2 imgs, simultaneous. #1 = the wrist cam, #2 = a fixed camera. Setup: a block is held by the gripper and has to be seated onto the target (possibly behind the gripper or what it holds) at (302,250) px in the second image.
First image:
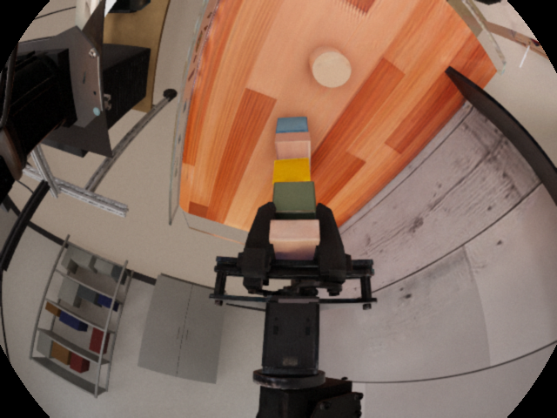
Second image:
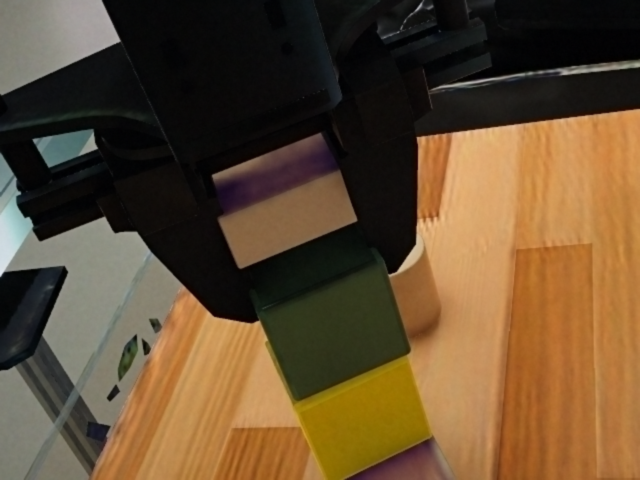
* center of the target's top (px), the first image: (294, 225)
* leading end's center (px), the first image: (295, 231)
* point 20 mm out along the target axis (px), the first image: (294, 250)
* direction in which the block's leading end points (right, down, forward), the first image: [0.06, -0.79, 0.60]
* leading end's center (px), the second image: (288, 210)
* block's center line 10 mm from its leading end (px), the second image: (274, 174)
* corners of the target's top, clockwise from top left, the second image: (228, 242), (344, 194), (384, 258), (255, 313)
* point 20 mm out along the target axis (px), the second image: (275, 179)
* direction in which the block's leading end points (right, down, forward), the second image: [0.28, 0.75, 0.59]
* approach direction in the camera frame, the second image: [0.28, 0.77, 0.58]
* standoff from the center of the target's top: 8.5 mm
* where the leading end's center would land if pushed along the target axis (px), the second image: (299, 239)
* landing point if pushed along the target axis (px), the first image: (295, 221)
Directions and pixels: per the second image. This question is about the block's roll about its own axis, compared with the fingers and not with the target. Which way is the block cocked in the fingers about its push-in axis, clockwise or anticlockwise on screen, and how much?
anticlockwise, 2°
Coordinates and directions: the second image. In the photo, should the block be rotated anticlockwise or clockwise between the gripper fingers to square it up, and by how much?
It should be rotated 2° clockwise between the fingers.
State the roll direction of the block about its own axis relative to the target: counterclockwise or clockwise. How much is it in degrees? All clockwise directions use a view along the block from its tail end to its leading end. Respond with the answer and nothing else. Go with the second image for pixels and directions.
clockwise, 1°
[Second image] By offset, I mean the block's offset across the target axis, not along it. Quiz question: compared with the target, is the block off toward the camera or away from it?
Away from it
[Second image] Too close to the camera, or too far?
Too far.
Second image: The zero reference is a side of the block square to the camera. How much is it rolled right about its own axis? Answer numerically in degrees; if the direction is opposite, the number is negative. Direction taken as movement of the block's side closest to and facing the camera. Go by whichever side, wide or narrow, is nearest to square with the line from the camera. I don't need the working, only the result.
2
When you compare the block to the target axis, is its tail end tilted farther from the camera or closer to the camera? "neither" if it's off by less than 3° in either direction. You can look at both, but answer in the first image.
neither
